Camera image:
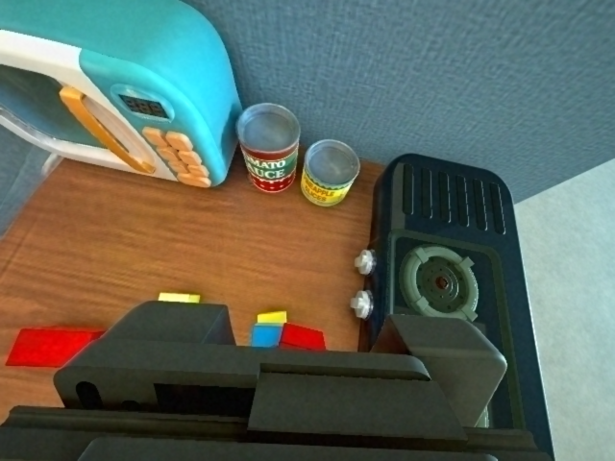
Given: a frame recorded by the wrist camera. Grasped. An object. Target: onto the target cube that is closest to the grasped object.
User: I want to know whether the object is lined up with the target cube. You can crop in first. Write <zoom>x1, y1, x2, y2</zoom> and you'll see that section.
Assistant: <zoom>240, 290, 390, 440</zoom>
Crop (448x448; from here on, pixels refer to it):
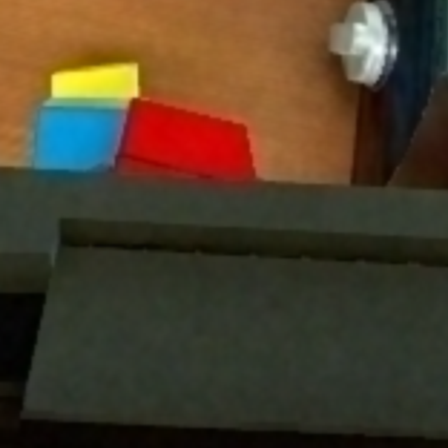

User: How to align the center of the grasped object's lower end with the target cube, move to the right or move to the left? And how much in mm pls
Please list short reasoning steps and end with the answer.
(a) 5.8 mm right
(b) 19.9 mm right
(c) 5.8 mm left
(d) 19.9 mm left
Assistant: Leading end at (174, 172), target cube at (91, 171)
Gap along the axis ≈ 5.1 mm
Pushed straight on, it lands at (173, 168)
Its miss has a component of 81.9 px to the right
Scale that way ≈ 4.11 px/mm
Offset = 81.9 / 4.11 = 19.9 mm
Final answer: d

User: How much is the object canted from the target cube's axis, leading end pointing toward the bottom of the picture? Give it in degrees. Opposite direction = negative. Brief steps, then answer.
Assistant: Leading end at (174, 172)
10 mm back along its center line: (173, 194)
If it were straight, that would be at (177, 181)
The difference has a component of 13.3 px toward the bottom of the picture
At about 5.03 px/mm, that's 13.3 / 5.03 = 2.6 mm
Its back end leans asin(2.6 / 10) = 15° that way, so its leading end points toward the top of the picture
Final answer: -15

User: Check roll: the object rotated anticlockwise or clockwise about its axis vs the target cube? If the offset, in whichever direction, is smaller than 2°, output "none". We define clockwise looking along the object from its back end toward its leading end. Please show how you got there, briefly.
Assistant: Across its leading end, its midline runs from (115, 157) to (233, 187)
Matched to the target cube, that would run from (113, 169) to (235, 174)
So it's rolled about 12° clockwise
Final answer: Clockwise
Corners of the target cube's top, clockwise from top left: (36, 105), (154, 108), (148, 240), (22, 240)
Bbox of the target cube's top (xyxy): [22, 105, 154, 240]
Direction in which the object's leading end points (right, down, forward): [-0.03, 0.05, 1.00]
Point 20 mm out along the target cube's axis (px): (86, 190)
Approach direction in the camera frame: [-0.11, 0.31, 0.94]
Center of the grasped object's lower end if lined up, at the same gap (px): (90, 176)
